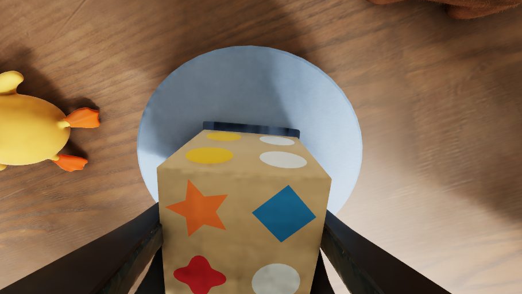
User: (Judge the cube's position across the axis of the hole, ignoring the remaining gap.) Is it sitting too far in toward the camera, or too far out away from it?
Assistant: Too far out away from it
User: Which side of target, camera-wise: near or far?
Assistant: Far.
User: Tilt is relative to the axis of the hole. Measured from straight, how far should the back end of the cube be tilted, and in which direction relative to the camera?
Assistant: 6°, away from the camera
